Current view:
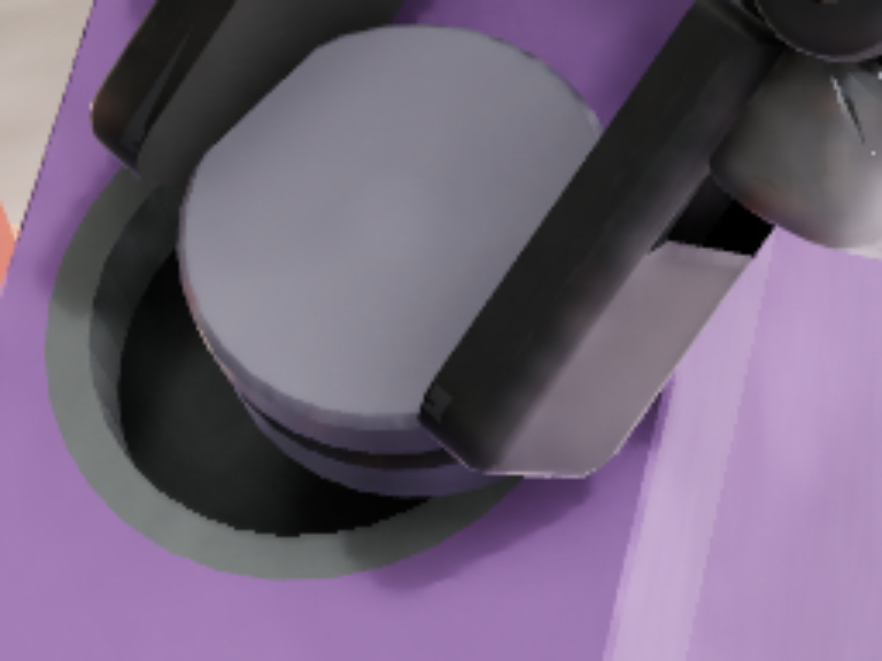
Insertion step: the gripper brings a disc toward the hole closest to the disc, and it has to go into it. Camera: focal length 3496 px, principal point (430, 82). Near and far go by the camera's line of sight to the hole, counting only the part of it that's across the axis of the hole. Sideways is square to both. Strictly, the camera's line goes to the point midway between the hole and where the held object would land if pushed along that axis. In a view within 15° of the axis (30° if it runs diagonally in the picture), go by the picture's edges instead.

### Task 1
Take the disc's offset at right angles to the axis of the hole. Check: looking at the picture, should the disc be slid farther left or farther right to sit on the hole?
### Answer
Farther left

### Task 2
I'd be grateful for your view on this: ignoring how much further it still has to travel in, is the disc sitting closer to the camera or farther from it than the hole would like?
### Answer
closer

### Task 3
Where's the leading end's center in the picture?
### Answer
(430, 303)

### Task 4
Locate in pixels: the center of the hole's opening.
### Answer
(316, 315)

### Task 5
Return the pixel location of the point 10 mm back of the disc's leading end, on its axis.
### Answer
(409, 249)

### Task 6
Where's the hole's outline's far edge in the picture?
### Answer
(238, 130)

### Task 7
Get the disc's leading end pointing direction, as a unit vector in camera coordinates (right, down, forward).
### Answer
[0.16, 0.47, 0.87]

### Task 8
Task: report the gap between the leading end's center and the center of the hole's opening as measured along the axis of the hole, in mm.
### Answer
2.0

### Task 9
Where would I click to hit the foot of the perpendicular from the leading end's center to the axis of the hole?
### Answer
(311, 305)

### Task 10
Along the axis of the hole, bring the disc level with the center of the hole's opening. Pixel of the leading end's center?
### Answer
(435, 314)

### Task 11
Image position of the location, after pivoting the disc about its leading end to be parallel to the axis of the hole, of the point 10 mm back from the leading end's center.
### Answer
(408, 248)
